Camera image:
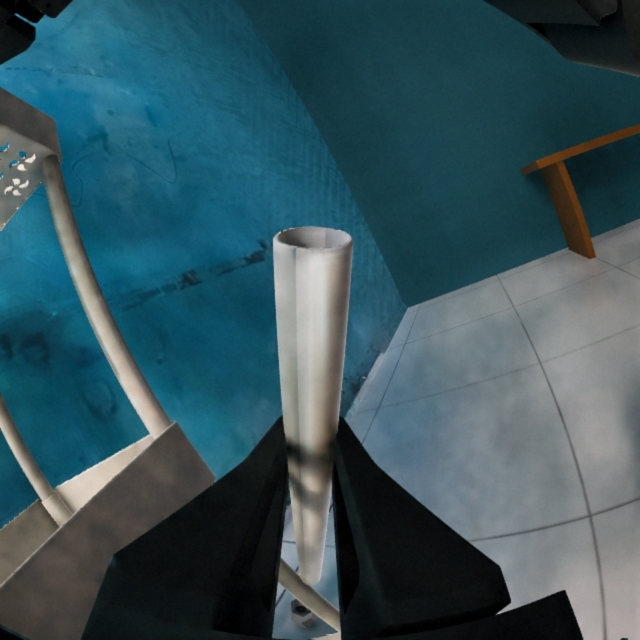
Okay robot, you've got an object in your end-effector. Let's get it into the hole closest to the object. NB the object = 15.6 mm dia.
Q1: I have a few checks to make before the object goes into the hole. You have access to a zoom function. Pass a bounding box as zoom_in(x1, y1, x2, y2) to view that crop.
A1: zoom_in(230, 510, 360, 640)
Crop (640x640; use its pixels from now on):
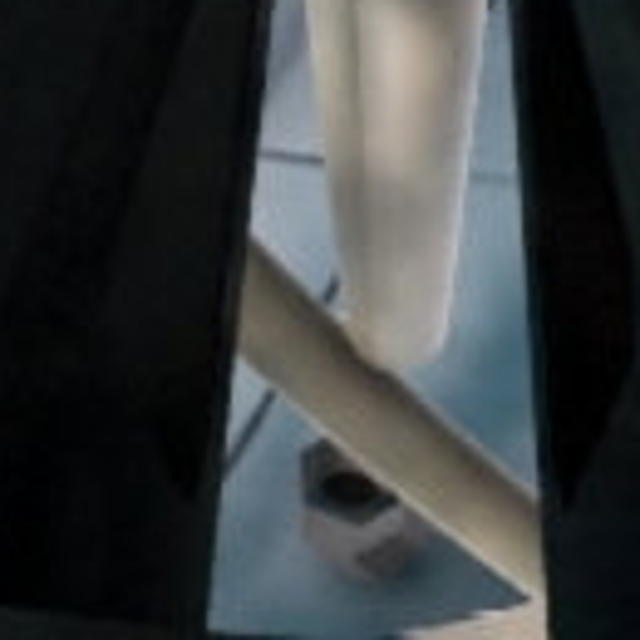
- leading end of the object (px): [395, 326]
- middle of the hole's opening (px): [354, 474]
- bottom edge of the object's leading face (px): [395, 371]
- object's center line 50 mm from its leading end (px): [395, 246]
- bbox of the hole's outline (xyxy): [316, 442, 392, 507]
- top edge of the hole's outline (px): [355, 442]
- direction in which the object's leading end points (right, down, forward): [-0.02, 0.85, 0.53]
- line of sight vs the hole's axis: 13.8 deg
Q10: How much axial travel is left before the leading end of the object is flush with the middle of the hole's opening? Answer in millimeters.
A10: Unclear from nearly end-on: probably 122 to 164 mm. A look from the side would settle it.
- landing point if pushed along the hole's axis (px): [352, 508]
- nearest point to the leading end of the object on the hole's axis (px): [397, 277]
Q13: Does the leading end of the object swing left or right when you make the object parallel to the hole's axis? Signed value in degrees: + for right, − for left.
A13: -3.7
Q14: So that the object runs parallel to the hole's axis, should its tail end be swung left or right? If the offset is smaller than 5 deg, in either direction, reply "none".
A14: none
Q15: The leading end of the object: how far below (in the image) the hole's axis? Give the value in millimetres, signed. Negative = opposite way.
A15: +9
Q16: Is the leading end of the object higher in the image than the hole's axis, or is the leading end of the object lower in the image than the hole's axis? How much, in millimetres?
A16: lower, 9 mm
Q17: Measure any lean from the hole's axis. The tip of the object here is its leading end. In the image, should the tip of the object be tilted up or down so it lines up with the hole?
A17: down
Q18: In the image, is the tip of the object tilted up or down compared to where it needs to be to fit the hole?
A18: up
